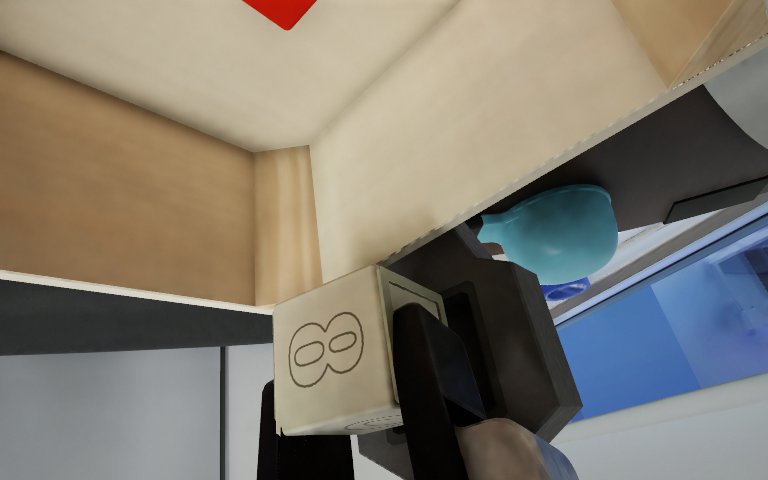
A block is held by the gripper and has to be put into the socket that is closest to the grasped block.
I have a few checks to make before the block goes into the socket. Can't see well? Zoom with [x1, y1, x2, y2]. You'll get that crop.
[310, 150, 630, 470]
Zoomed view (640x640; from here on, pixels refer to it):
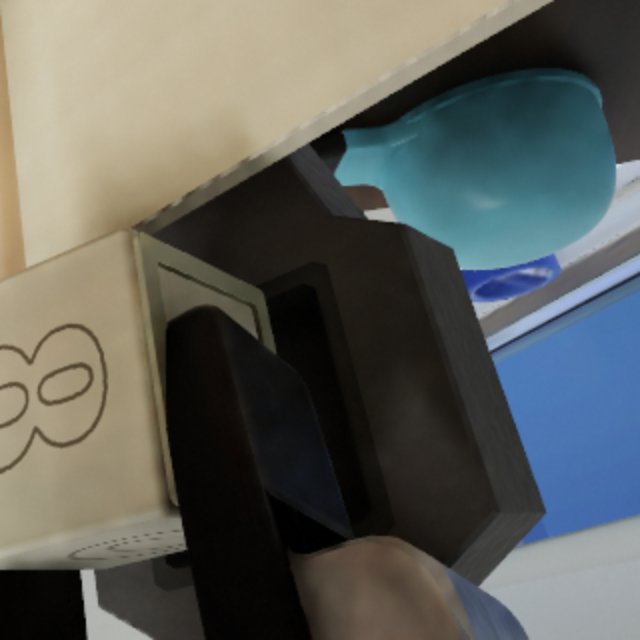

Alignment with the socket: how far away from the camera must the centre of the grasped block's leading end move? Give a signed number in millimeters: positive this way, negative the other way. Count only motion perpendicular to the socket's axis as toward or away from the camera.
2.1

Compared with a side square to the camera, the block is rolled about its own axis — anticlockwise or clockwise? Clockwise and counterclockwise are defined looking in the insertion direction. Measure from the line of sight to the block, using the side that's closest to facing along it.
anticlockwise

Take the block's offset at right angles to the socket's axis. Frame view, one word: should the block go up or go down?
up

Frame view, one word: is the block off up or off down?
down

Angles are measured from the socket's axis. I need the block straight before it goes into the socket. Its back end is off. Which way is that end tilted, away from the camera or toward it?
Toward the camera.

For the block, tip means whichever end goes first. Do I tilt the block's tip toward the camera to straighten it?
Yes.

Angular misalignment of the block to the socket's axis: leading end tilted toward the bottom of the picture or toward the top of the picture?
down

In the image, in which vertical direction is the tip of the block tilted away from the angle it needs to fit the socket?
Down

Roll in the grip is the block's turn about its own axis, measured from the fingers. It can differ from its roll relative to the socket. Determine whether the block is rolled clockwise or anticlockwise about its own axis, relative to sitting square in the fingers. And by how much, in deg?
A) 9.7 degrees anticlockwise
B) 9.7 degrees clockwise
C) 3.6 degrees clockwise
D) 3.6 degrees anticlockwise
B
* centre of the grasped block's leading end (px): (182, 428)
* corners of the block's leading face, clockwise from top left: (74, 354), (264, 285), (318, 520), (99, 571)
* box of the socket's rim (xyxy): [133, 279, 376, 571]
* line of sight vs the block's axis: 31.5 degrees
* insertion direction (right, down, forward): [0.65, 0.27, 0.71]
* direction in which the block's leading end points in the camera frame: [0.54, 0.33, 0.77]

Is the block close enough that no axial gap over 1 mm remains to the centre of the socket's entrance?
no
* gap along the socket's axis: 15.3 mm
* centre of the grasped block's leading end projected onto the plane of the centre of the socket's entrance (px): (250, 435)
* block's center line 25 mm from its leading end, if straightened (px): (36, 412)
